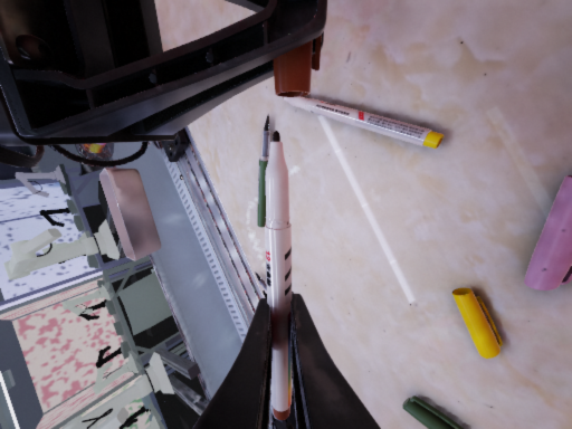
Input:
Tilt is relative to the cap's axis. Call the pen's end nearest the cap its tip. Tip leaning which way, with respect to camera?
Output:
Away from the camera.

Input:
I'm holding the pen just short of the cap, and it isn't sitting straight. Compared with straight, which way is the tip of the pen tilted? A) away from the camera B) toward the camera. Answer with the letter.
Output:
A

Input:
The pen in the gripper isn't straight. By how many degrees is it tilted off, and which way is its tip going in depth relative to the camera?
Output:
2°, tip away from the camera

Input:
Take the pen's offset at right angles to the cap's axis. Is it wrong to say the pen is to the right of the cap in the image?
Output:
Yes

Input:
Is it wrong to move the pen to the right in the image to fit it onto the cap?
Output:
No

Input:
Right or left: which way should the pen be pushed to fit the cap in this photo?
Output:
It should be pushed to the right.
